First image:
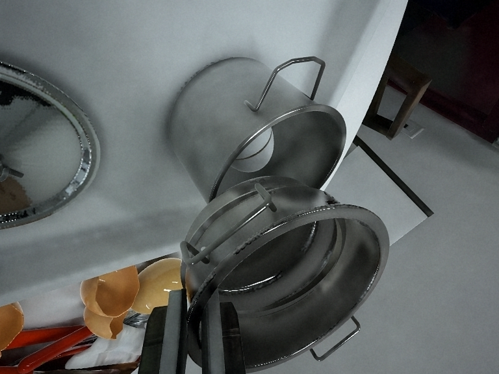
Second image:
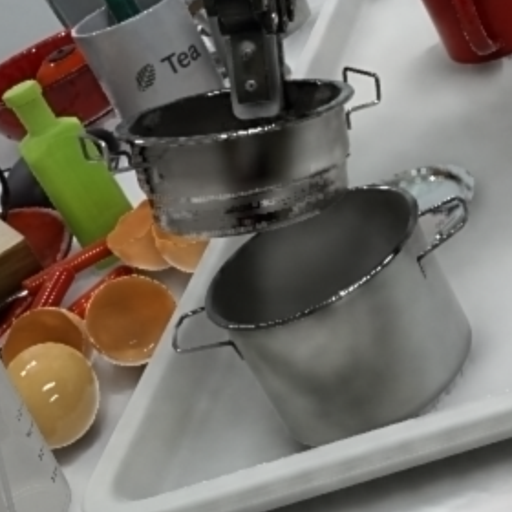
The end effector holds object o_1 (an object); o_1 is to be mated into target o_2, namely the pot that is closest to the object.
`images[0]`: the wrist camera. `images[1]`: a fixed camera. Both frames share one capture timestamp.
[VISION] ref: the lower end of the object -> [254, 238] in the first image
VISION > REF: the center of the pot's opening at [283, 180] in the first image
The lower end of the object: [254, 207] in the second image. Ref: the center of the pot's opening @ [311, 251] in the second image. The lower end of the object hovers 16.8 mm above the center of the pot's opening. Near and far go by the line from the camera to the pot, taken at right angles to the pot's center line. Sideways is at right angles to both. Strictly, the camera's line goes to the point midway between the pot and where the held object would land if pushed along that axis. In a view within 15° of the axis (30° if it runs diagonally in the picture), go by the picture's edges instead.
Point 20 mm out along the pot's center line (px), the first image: [304, 203]
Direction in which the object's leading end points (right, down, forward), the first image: [-0.39, -0.49, 0.78]
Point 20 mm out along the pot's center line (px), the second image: [289, 212]
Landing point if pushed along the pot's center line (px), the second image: [271, 238]
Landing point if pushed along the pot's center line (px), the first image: [239, 216]

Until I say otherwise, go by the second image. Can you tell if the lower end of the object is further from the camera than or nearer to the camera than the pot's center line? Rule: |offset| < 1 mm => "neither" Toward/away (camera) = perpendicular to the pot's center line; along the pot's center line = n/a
Further

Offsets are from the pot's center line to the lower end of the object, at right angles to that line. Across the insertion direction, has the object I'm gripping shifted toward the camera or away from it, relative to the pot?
It has shifted away from the camera.

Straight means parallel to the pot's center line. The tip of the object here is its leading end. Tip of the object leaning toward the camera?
Yes

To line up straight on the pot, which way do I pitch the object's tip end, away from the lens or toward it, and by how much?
Away from the lens, 6°

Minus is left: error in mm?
-12 mm

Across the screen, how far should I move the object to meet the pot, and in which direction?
12 mm to the right

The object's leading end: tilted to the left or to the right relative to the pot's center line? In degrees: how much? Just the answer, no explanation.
Left, 17°

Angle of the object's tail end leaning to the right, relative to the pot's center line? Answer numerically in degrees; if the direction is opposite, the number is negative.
17

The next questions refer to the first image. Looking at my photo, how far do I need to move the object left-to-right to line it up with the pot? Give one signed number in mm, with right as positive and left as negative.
+34 mm
